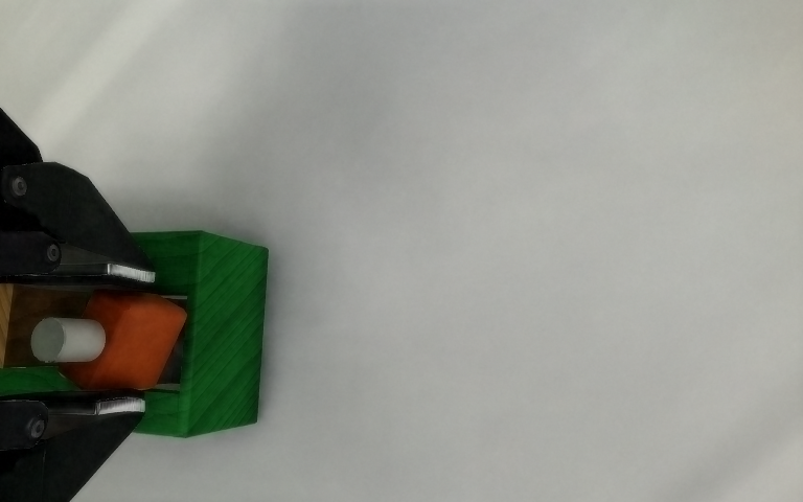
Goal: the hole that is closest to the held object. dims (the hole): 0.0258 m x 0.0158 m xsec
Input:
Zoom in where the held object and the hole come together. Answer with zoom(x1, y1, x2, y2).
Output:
zoom(0, 230, 240, 470)
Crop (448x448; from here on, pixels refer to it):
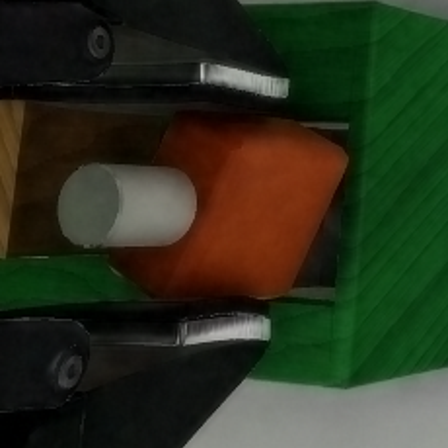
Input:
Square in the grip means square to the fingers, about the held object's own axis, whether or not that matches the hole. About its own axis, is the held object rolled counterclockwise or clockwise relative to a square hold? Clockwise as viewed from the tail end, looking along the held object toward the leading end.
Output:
Clockwise
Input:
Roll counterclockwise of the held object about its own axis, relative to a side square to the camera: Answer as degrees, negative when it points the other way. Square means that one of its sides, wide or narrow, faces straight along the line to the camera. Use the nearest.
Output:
-25
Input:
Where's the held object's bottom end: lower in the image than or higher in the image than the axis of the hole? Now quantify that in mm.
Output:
0 mm
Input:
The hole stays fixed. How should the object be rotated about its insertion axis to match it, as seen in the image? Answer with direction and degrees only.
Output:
counterclockwise 24 degrees
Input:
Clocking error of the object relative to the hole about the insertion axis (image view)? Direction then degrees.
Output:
CW 24 deg
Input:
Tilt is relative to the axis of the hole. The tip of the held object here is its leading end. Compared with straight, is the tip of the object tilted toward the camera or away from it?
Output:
The tip is tilted 3° away from the camera.
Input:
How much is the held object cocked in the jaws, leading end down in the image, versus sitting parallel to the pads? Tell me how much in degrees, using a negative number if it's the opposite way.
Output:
0
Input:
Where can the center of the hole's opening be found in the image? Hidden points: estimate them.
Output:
(294, 208)
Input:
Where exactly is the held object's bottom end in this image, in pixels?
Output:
(292, 208)
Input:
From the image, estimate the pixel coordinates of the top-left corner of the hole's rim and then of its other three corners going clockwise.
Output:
(259, 119), (347, 120), (332, 302), (242, 295)
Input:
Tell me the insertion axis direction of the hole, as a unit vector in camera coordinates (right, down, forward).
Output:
[0.34, 0.14, 0.93]
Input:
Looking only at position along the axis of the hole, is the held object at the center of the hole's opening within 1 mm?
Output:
Yes
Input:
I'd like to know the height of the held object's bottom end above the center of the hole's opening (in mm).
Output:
1
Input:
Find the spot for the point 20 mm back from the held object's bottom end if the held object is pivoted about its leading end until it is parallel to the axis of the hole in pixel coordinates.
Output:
(185, 207)
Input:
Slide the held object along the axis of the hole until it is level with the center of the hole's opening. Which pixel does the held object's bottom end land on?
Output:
(295, 208)
